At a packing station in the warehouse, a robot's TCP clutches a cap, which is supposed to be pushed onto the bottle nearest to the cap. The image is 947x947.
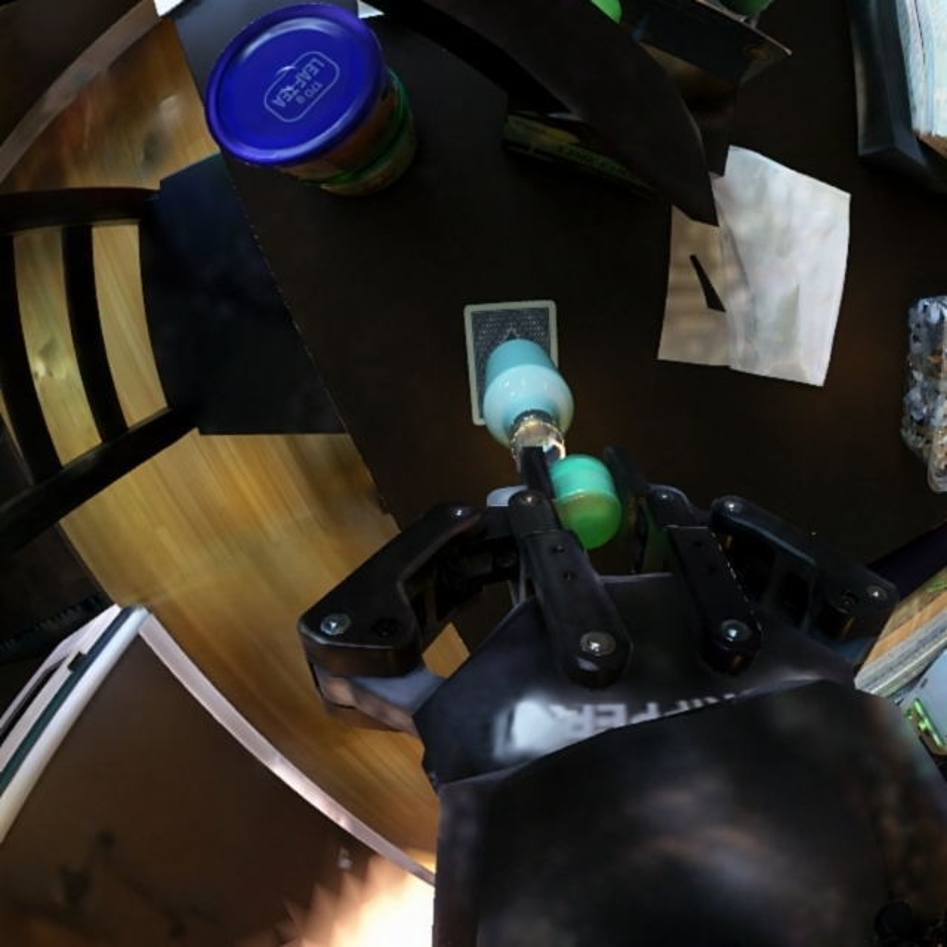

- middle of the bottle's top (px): (540, 459)
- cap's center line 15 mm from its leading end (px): (582, 512)
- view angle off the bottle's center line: 23°
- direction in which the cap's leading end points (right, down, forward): [0.02, -0.53, 0.85]
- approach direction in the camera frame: [0.04, -0.41, 0.91]
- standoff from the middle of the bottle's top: 0.0273 m
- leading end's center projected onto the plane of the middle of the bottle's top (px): (564, 455)
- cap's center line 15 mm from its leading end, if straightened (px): (582, 507)
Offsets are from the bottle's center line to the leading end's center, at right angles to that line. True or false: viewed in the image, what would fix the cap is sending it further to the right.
False
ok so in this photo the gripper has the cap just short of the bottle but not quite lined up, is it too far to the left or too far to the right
too far to the right
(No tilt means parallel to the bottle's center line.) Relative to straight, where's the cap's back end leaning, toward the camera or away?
It's leaning away from the camera.
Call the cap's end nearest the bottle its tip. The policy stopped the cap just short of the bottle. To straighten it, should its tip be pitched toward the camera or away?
Its tip should be pitched away from the camera.
